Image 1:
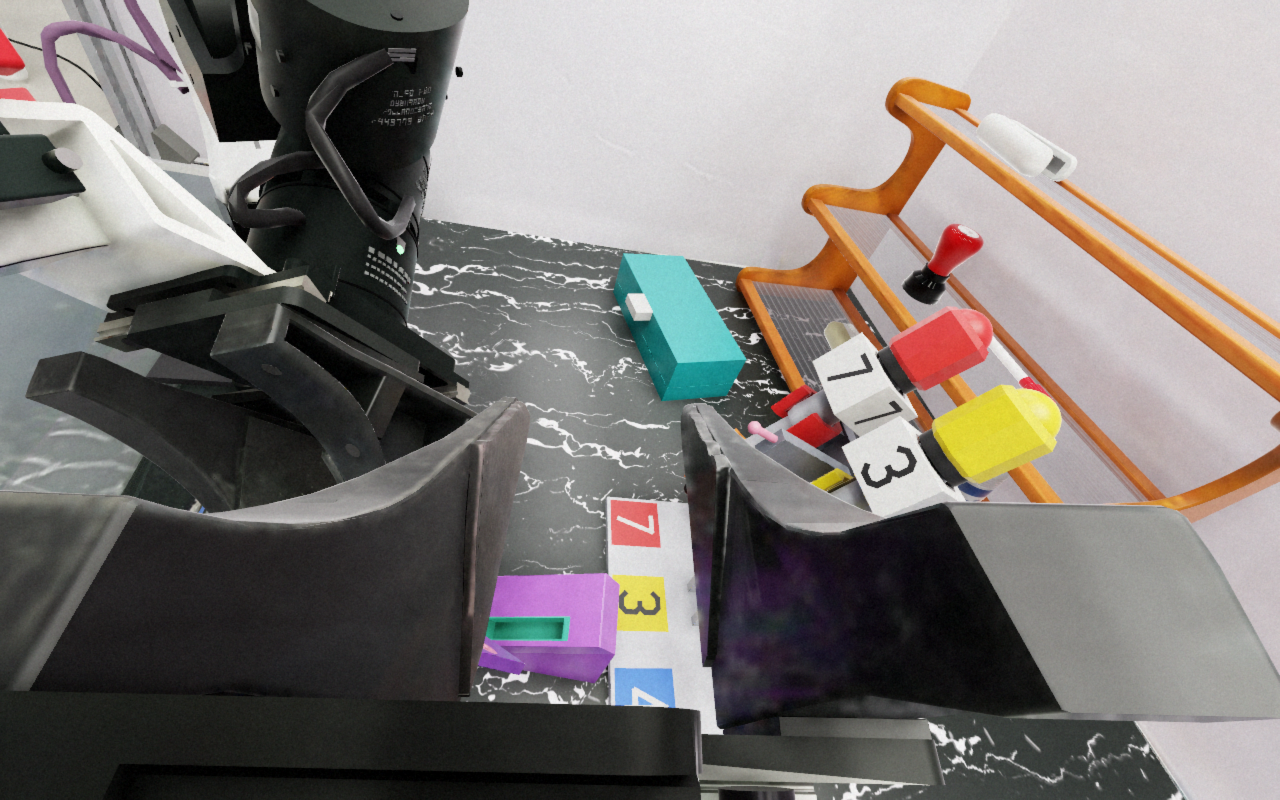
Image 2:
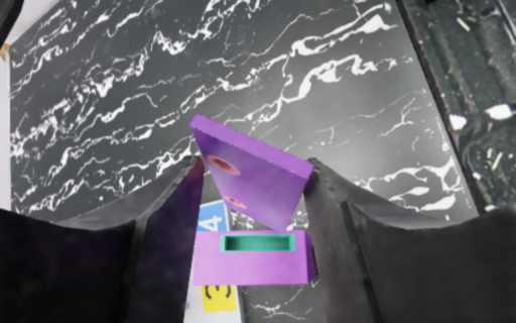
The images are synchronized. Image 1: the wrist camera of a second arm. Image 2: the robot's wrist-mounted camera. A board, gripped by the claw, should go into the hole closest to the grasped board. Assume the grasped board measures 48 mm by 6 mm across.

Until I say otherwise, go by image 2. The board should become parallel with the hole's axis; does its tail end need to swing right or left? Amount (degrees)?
0°
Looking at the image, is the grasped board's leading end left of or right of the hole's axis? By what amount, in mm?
0.8 mm left
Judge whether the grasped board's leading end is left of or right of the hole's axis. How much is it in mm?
0.8 mm left
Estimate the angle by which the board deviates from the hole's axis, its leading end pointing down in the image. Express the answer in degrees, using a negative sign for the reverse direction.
0
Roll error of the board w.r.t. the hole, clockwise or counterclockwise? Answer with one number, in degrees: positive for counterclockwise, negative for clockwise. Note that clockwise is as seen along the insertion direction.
-27
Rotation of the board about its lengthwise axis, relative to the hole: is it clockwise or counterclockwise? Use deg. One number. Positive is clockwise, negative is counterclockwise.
+27
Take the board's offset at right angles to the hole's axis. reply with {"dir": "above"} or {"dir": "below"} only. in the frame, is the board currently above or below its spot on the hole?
{"dir": "above"}
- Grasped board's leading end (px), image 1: (490, 646)
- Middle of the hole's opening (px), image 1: (522, 628)
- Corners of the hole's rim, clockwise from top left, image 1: (485, 618), (564, 617), (561, 639), (481, 638)
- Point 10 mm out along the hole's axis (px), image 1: (514, 625)
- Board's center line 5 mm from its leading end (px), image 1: (485, 645)
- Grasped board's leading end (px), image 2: (256, 216)
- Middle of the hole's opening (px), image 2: (257, 242)
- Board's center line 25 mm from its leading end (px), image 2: (255, 208)
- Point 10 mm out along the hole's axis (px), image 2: (257, 241)
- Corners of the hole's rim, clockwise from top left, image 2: (224, 235), (290, 235), (291, 250), (224, 250)
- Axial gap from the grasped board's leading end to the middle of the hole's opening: 35.0 mm
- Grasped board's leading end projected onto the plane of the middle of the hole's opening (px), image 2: (256, 224)
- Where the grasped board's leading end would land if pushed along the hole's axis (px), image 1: (519, 655)
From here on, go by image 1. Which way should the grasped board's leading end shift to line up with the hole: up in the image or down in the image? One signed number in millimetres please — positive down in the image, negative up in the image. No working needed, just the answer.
-14.3
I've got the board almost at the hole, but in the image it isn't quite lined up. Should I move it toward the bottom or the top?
top
